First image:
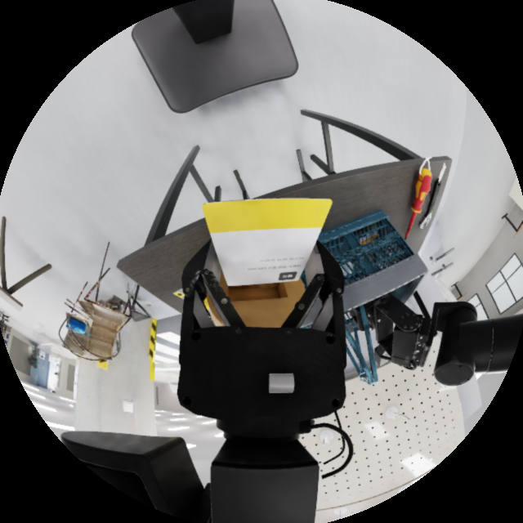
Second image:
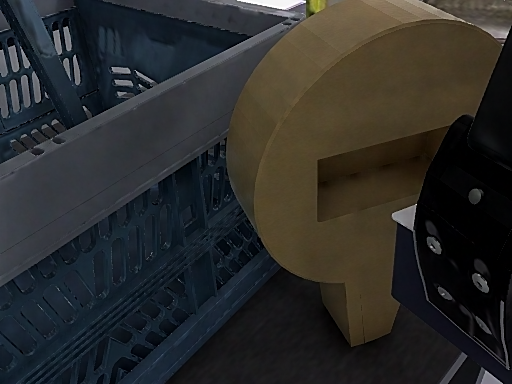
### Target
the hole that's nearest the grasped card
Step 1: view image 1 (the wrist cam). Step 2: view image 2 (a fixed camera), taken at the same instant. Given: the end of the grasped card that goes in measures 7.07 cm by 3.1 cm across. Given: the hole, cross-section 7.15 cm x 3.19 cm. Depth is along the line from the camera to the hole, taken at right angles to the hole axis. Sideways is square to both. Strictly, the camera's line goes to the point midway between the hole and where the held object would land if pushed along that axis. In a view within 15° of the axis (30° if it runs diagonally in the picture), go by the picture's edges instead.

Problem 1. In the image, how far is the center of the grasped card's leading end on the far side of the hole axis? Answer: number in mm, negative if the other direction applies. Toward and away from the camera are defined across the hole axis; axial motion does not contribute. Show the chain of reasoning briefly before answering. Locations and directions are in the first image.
The first image: leading end at (262, 270), hole at (257, 288)
The second image: leading end at (464, 222), hole at (394, 171)
Let g be the gap along the axis, d the offset away from the first image's camera, and s the offset to the right in the first image
s ≈ 0.6 mm
In the first image it looks 19.2 mm out along the axis: 0.55 g + 0.84 d = 19.2
In the second image it looks -3.4 mm across the axis (down is positive): 0.87 d + 0.49 s = -3.4
Solving: g = 41.4 mm, d = -4.2 mm
So: -4.2
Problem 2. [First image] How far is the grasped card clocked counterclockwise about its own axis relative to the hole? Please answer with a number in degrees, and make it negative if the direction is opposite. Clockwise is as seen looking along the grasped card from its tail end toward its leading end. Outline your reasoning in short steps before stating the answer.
Across its leading end, its midline runs from (228, 272) to (295, 267)
Matched to the hole, that would run from (228, 274) to (294, 266)
So it's rolled about 3° clockwise
So: -3
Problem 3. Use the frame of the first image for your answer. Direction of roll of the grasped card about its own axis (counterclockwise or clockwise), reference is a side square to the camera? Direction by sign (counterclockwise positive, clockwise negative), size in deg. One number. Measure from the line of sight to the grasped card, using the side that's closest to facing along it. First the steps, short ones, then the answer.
Across its leading end, its midline runs from (228, 272) to (295, 267)
Square to the camera, that would run from (228, 268) to (295, 271)
So it's rolled about 7° counterclockwise
So: 7
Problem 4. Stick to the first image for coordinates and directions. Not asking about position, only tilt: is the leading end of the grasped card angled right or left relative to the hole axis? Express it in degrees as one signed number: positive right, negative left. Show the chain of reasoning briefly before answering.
Leading end at (262, 270)
50 mm back along its center line: (263, 240)
If it were straight, that would be at (270, 233)
The difference has a component of 5.1 px left
At about 1.23 px/mm, that's 5.1 / 1.23 = 4.1 mm
Its tail end leans asin(4.1 / 50) = 5° that way, so its leading end points right
So: 5
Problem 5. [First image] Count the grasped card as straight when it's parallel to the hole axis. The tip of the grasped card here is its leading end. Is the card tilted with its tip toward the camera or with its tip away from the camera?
It's tilted 12° with its tip away from the camera.
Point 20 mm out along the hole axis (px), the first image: (259, 278)
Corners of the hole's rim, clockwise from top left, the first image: (227, 278), (282, 276), (288, 297), (228, 301)
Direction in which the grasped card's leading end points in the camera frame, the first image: [-0.02, 0.51, 0.86]
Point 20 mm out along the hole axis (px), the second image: (424, 198)
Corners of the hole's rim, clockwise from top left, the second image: (317, 159), (474, 118), (459, 181), (315, 223)
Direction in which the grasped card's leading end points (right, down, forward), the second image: [-0.47, -0.37, 0.80]
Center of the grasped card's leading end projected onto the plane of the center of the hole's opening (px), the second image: (397, 162)
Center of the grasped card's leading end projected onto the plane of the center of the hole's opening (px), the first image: (257, 291)
